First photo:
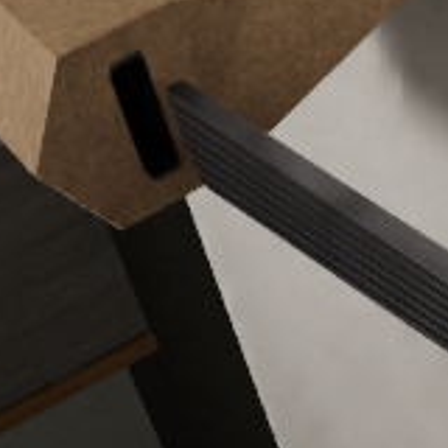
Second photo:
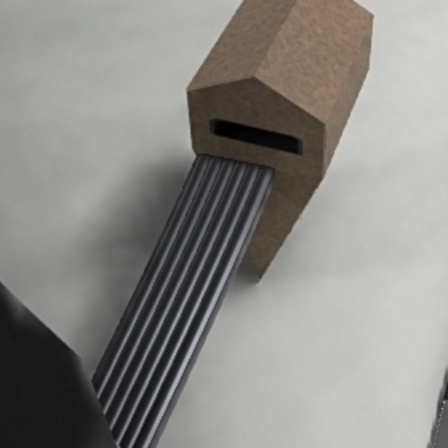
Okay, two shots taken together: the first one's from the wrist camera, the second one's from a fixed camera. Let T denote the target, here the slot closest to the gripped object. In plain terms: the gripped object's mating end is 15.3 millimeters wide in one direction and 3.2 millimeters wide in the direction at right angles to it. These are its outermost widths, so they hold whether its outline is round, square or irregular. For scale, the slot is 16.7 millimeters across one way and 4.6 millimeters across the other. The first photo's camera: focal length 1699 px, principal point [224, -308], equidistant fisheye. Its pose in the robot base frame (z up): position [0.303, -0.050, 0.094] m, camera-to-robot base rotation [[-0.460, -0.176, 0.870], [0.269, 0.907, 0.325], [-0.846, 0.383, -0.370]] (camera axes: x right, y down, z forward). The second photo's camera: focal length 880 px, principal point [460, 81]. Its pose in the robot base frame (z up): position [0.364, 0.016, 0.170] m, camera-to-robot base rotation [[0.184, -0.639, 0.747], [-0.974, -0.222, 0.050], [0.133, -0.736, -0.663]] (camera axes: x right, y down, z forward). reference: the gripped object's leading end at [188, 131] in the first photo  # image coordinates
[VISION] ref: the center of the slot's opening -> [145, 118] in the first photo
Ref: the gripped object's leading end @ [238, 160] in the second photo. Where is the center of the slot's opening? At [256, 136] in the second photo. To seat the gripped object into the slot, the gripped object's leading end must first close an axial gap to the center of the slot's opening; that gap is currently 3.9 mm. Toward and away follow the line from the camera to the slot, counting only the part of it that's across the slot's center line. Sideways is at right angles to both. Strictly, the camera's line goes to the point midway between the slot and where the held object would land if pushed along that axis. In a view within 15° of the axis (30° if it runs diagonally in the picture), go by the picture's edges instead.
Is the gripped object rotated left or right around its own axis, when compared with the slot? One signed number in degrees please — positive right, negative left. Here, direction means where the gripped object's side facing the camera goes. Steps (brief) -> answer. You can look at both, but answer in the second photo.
Across its leading end, its midline runs from [199, 152] to [277, 168]
Matched to the slot, that would run from [199, 152] to [277, 169]
So it's rolled about 2° left
Answer: -2
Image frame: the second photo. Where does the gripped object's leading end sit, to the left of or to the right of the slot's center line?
left
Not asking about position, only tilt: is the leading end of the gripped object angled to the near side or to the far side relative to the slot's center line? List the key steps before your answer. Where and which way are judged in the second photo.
Leading end at [238, 160]
50 mm back along its center line: [120, 414]
If it were straight, that would be at [111, 402]
The difference has a component of 8.8 px to the far side
At about 2.92 px/mm, that's 8.8 / 2.92 = 3.0 mm
Its tail end leans asin(3.0 / 50) = 3° that way, so its leading end points to the near side
Answer: near side
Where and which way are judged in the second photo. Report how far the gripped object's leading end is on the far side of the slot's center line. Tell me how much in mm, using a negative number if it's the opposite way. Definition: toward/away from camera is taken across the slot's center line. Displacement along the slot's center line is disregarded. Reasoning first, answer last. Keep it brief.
The second photo: leading end at [238, 160], slot at [256, 136]
The first photo: leading end at [188, 131], slot at [145, 118]
Let g be the gap along the axis, d the offset away from the second photo's camera, and s the offset to the right in the second photo
s ≈ -0.8 mm
In the second photo it looks 5.5 mm out along the axis: 0.76 g + 0.65 d = 5.5
In the first photo it looks -2.4 mm across the axis (down is positive): -0.73 d - 0.68 s = -2.4
Solving: g = 3.8 mm, d = 4.0 mm
Answer: +4.0
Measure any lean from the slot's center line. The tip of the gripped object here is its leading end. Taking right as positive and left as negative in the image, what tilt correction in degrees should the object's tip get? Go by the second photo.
2°
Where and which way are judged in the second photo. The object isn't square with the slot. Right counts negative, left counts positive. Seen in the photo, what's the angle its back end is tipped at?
-2°
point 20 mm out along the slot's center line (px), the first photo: [220, 187]
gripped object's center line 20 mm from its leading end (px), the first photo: [277, 191]
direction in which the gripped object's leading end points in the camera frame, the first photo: [-0.51, -0.13, 0.85]
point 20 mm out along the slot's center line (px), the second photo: [214, 215]
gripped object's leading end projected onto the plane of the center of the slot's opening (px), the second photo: [246, 146]
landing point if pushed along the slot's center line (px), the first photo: [174, 119]
